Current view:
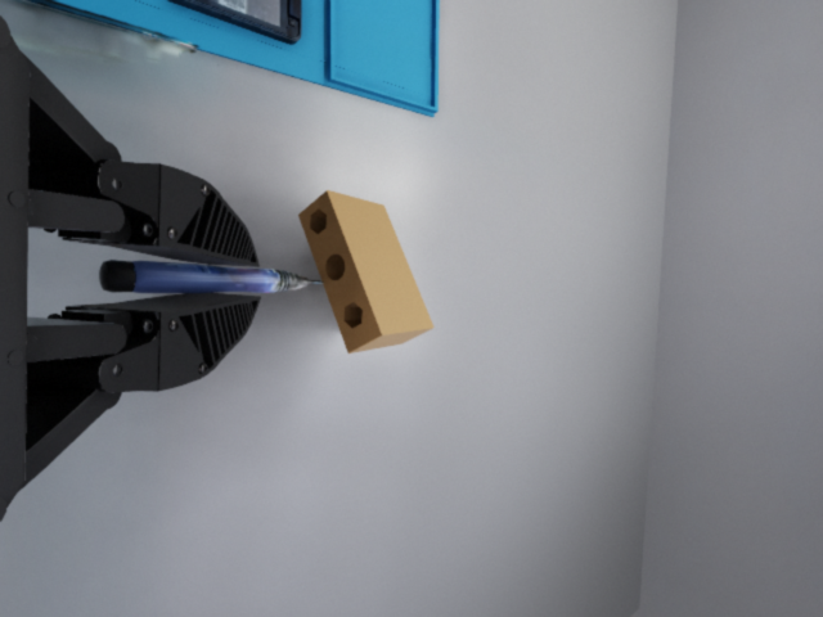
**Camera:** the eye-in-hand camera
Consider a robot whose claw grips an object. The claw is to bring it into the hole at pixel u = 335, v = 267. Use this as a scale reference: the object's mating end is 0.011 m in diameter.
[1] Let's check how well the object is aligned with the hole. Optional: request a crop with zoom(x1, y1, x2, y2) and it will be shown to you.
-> zoom(240, 220, 370, 350)
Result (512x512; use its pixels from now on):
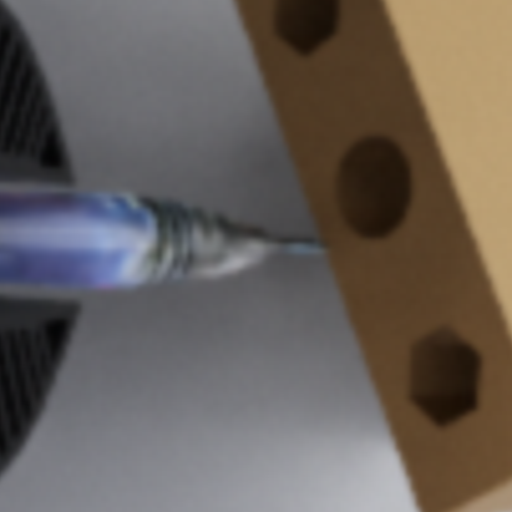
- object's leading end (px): x=326, y=247
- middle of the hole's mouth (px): x=373, y=187
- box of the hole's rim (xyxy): [336, 135, 411, 238]
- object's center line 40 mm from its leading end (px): x=42, y=238
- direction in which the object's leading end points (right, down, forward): [0.65, -0.02, 0.76]
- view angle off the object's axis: 52°
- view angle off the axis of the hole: 44°
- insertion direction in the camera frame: [0.55, -0.04, 0.83]
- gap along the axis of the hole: 1.9 mm
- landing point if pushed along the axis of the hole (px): x=337, y=247
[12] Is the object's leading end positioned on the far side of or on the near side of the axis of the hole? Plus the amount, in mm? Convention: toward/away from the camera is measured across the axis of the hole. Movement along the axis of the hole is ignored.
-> far side, 6.2 mm
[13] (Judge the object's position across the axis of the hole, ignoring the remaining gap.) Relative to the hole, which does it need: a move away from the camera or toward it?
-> toward
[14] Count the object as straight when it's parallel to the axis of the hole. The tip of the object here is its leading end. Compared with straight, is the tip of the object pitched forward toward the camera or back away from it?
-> The tip is pitched forward toward the camera.
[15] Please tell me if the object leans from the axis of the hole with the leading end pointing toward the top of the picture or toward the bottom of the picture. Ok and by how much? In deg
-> 0°
